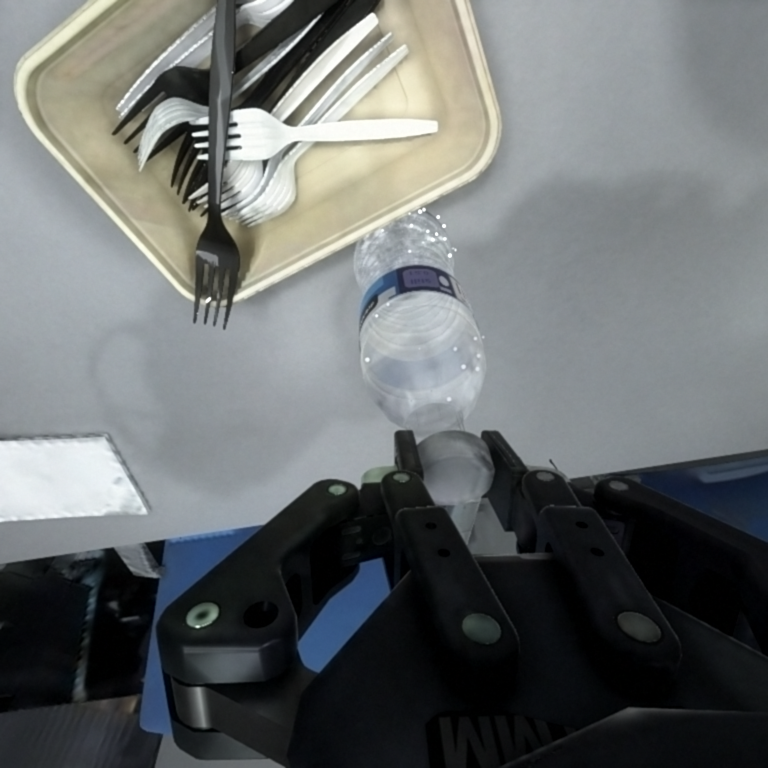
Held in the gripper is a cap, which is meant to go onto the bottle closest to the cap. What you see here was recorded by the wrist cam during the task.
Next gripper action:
Move the cap 3.1 mm left and 3.1 mm to the far side. Then guide it straight on.
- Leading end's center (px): (449, 456)
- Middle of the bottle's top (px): (437, 440)
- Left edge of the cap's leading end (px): (410, 462)
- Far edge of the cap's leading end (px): (453, 480)
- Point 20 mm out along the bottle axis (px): (445, 480)
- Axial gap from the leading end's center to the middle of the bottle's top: 11.6 mm
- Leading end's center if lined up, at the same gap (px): (442, 462)
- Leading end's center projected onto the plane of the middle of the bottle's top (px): (444, 433)
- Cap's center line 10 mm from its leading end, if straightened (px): (453, 477)
